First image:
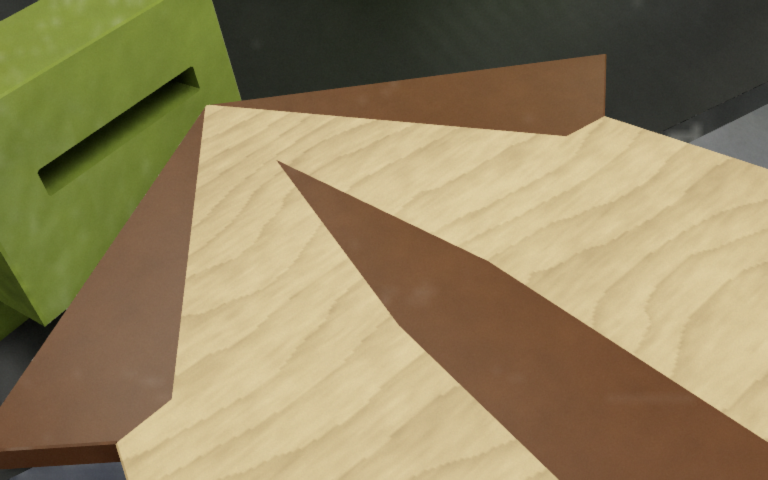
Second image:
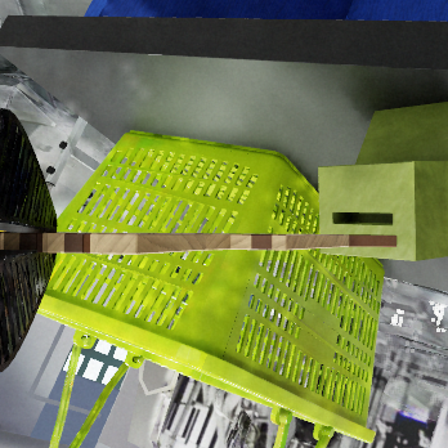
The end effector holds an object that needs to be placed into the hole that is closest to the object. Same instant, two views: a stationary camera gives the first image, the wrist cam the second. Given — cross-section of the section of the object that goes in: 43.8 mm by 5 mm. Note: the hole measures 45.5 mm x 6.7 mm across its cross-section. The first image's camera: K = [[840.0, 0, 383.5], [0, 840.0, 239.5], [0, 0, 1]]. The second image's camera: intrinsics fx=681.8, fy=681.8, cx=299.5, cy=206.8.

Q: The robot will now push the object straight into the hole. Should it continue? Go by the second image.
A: No. Tilt the object's back end 3 degrees toward the bottom of the picture and 16 degrees further from the camera, pivoting on its leading end. Shift the object 9 mm toward the top of the picture and 3 mm nearer to the camera. Then slide it straight in.
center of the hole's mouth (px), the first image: [125, 127]
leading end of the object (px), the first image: [209, 115]
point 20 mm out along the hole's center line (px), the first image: [186, 148]
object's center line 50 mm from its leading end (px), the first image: [364, 238]
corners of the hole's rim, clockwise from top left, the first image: [36, 171], [192, 65], [200, 90], [49, 196]
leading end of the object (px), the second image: [321, 238]
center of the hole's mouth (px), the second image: [361, 218]
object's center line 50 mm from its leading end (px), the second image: [265, 239]
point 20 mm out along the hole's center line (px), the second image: [335, 220]
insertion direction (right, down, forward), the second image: [0.75, -0.04, 0.66]
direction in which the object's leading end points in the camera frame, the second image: [0.55, 0.04, 0.84]
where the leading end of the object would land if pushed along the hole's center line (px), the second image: [359, 235]
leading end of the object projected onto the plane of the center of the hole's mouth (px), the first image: [117, 87]
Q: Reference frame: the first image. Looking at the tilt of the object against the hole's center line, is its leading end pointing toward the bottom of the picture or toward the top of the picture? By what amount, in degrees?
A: up, 14 degrees
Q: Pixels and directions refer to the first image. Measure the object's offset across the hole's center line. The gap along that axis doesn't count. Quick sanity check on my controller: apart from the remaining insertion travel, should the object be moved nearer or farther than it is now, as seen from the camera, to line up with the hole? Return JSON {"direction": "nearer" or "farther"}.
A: {"direction": "farther"}
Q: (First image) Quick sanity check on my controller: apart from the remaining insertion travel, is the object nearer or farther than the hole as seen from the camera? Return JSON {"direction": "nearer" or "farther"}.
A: {"direction": "nearer"}
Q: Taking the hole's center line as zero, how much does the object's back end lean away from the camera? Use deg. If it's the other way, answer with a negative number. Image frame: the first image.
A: -8
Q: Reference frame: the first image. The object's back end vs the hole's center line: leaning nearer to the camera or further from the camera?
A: nearer
